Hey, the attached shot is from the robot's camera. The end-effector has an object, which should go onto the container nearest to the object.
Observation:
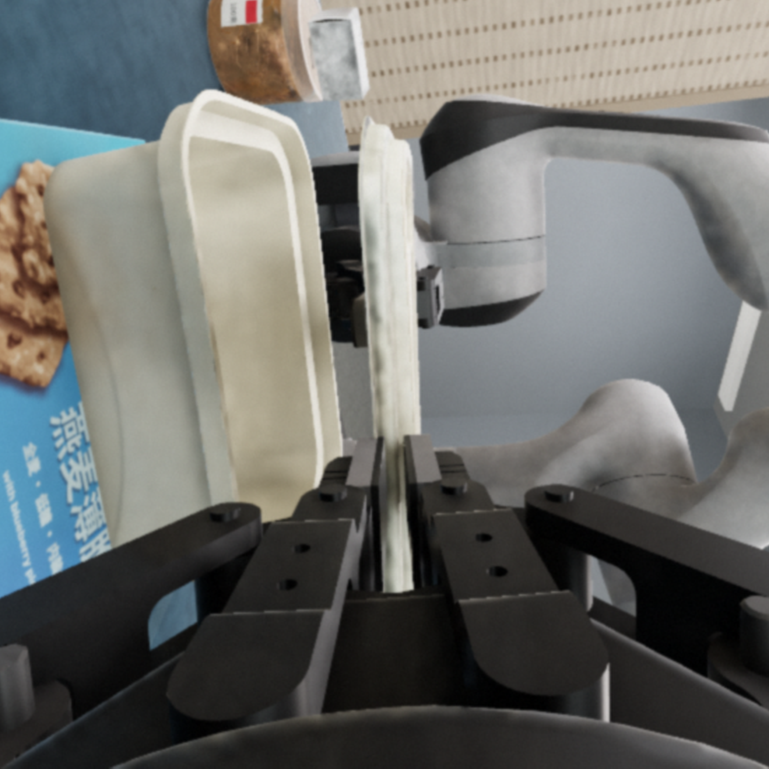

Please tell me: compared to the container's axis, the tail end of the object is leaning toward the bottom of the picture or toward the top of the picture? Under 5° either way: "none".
none
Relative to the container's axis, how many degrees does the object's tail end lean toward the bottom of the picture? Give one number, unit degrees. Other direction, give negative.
1
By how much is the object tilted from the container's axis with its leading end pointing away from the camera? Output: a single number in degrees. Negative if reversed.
-6
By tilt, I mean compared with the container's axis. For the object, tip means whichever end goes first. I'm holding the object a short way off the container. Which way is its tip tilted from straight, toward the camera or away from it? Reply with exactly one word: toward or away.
toward
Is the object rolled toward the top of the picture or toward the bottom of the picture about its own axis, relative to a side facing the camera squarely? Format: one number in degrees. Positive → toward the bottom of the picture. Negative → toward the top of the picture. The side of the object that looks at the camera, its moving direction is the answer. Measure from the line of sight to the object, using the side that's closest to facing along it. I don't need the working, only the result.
18
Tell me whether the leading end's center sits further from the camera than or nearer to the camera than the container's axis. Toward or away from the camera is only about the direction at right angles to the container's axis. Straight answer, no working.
nearer
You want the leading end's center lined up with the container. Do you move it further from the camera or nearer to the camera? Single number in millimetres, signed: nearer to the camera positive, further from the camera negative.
-10.6
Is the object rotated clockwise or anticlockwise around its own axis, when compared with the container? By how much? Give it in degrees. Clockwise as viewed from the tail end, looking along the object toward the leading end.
clockwise, 2°
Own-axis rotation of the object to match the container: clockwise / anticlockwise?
anticlockwise
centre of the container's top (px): (289, 349)
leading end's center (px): (385, 402)
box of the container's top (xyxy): [169, 70, 347, 676]
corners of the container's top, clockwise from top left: (169, 70), (308, 124), (347, 486), (260, 676)
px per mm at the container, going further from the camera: 0.9
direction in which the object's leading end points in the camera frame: [-1.00, 0.03, 0.00]
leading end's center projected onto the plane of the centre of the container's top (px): (280, 406)
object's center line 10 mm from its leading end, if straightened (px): (413, 400)
